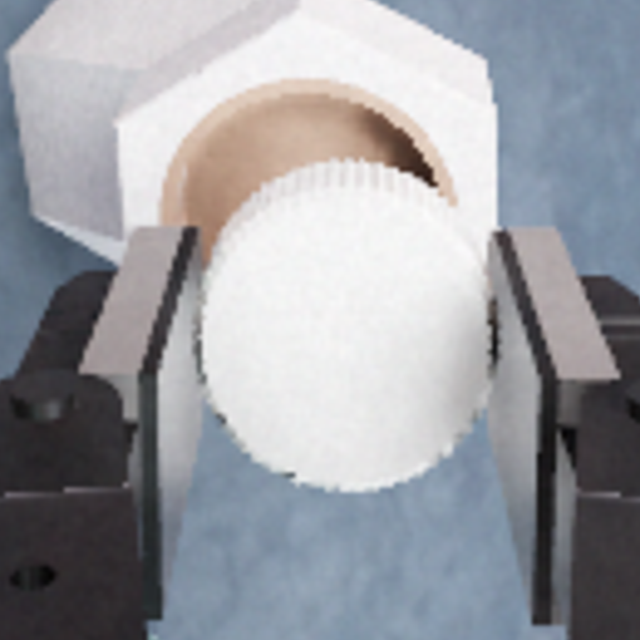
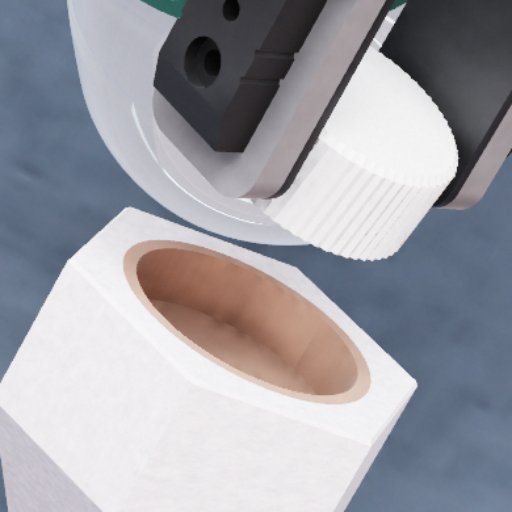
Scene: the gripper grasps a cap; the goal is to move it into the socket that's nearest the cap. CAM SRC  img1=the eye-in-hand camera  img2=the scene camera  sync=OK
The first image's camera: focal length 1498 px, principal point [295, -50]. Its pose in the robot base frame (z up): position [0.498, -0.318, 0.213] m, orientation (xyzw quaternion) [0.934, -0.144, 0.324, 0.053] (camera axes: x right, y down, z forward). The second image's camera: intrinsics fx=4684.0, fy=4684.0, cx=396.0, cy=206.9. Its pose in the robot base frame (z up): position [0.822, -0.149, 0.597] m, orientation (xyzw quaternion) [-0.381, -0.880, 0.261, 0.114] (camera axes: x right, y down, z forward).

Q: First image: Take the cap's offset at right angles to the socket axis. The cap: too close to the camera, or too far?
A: Too close
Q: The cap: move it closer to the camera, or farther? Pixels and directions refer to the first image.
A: Farther
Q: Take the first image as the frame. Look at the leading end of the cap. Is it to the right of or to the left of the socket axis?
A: Right
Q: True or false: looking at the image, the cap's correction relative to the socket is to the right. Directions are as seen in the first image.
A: False
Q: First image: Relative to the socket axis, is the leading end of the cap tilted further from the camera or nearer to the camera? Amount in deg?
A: 10.1 degrees further
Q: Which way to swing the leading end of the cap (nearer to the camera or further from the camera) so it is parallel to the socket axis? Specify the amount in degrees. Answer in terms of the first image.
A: 10.1 degrees nearer
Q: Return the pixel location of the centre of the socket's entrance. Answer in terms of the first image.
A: [308, 222]
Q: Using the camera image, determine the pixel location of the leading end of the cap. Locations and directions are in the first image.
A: [347, 303]
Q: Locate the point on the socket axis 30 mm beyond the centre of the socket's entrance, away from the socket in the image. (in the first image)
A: [292, 335]
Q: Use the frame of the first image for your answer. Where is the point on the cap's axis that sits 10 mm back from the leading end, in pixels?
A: [346, 330]
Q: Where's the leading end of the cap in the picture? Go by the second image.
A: [304, 175]
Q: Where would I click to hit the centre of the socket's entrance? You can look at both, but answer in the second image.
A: [247, 320]
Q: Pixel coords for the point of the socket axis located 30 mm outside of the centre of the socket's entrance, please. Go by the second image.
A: [353, 134]
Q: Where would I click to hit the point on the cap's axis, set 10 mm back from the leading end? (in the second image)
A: [347, 120]
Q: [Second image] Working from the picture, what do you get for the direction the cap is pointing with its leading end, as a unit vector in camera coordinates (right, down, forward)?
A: [-0.55, 0.70, 0.44]
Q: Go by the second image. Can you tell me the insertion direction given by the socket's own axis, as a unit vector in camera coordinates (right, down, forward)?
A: [-0.47, 0.82, 0.34]
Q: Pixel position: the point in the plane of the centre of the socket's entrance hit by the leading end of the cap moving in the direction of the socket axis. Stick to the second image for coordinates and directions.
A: [222, 321]
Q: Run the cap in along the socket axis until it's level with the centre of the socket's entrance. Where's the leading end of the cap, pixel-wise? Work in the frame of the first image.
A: [352, 218]
